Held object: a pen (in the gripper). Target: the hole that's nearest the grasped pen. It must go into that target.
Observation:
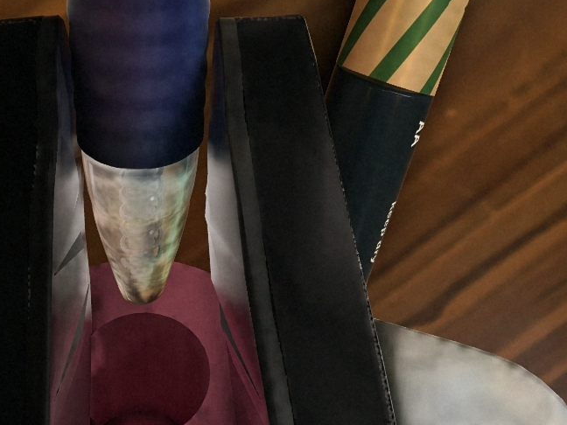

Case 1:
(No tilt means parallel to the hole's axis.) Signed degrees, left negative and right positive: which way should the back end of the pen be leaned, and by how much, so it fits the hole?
+2°

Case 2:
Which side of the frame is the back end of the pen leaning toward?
Left

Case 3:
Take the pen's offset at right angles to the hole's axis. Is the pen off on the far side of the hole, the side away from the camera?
Yes

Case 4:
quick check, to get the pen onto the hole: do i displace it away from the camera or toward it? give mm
toward the camera, 6.9 mm

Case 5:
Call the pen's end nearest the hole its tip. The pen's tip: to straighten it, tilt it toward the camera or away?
Away, by 5°.

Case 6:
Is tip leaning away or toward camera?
toward

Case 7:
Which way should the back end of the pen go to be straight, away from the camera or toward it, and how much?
Toward the camera, 5 degrees.
